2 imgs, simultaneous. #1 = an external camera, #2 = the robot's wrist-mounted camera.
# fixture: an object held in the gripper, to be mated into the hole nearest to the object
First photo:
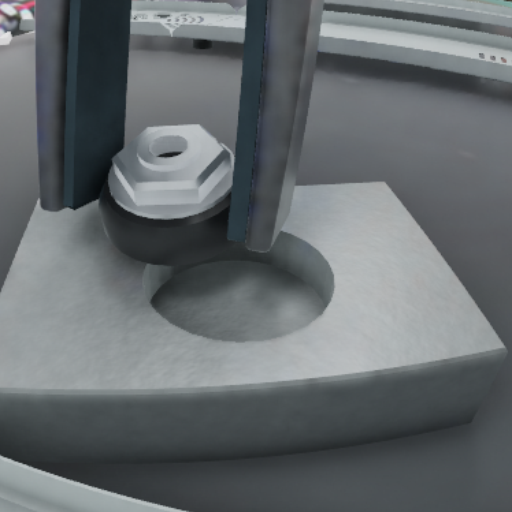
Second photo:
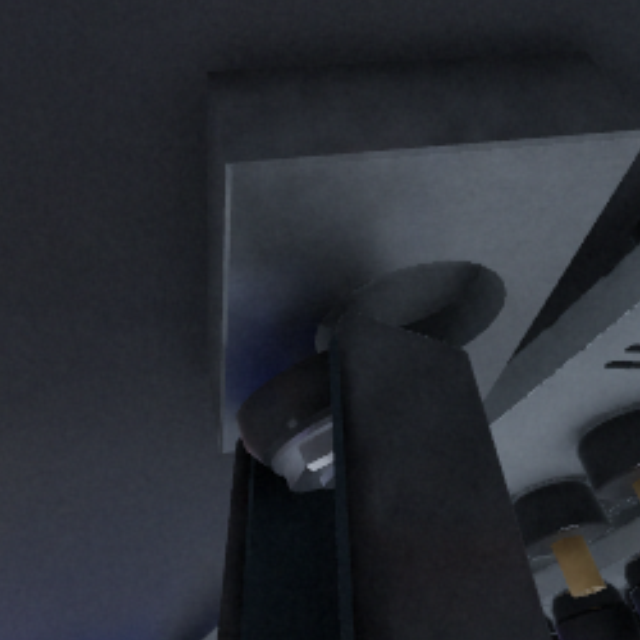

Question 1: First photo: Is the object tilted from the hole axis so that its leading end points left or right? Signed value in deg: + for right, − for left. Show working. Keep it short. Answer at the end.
Leading end at (177, 208)
10 mm back along its center line: (171, 168)
If it were straight, that would be at (175, 161)
The difference has a component of 3.5 px left
At about 5.42 px/mm, that's 3.5 / 5.42 = 0.6 mm
Its rear end leans asin(0.6 / 10) = 3° that way, so its leading end points right
=> 3

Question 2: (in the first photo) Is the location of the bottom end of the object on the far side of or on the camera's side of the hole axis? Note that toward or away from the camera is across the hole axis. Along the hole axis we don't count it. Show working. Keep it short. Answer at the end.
The first photo: leading end at (177, 208), hole at (239, 274)
The second photo: leading end at (316, 388), hole at (410, 322)
Let g be the gap along the axis, d the offset away from the first photo's camera, and s the offset to the right in the first photo
s ≈ -11.2 mm
In the first photo it looks 12.3 mm out along the axis: 0.8 g + 0.6 d + 0.05 s = 12.3
In the second photo it looks 5.1 mm out along the axis: 0.88 g - 0.22 d - 0.42 s = 5.1
Solving: g = 4.4 mm, d = 15.6 mm
=> Far side

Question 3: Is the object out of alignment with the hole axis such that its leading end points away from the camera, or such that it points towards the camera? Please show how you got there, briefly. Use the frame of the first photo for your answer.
If it were straight, the object would be seen about 60° from end-on
It's seen about 48° from end-on
Its rear end leans 60 - 48 = 12° towards the camera, so its leading end points away from the camera
=> Away

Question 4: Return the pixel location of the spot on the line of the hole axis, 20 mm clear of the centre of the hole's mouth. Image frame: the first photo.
(242, 170)

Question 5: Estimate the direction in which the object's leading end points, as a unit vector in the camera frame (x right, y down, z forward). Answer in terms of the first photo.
[0.13, 0.76, 0.63]

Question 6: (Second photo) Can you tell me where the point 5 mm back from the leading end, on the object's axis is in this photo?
(328, 414)

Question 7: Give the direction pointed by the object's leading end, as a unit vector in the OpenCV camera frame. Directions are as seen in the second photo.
[-0.39, -0.74, 0.54]

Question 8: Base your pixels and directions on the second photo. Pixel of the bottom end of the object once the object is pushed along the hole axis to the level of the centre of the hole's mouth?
(310, 365)

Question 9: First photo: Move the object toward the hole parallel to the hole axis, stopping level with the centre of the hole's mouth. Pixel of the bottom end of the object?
(178, 227)

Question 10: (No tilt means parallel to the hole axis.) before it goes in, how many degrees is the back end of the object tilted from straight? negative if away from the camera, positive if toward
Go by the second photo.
-8°
